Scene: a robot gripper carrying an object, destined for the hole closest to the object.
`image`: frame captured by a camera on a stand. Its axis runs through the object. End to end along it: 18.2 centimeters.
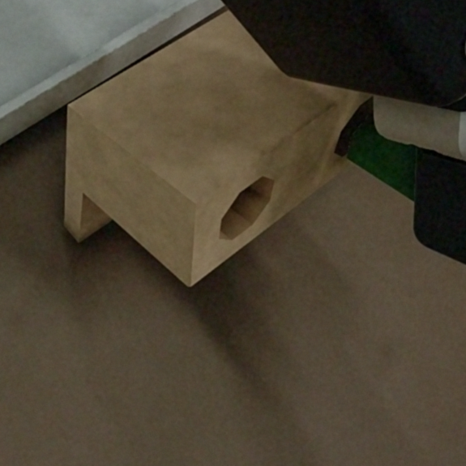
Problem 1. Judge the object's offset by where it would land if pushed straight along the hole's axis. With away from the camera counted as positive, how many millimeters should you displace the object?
-3.9 mm
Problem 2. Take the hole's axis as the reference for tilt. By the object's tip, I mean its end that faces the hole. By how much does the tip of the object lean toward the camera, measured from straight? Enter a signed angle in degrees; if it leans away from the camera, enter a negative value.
-12°
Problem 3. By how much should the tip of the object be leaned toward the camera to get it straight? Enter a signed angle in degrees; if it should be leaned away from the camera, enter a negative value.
12°
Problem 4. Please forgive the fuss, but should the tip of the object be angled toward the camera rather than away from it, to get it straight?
Yes
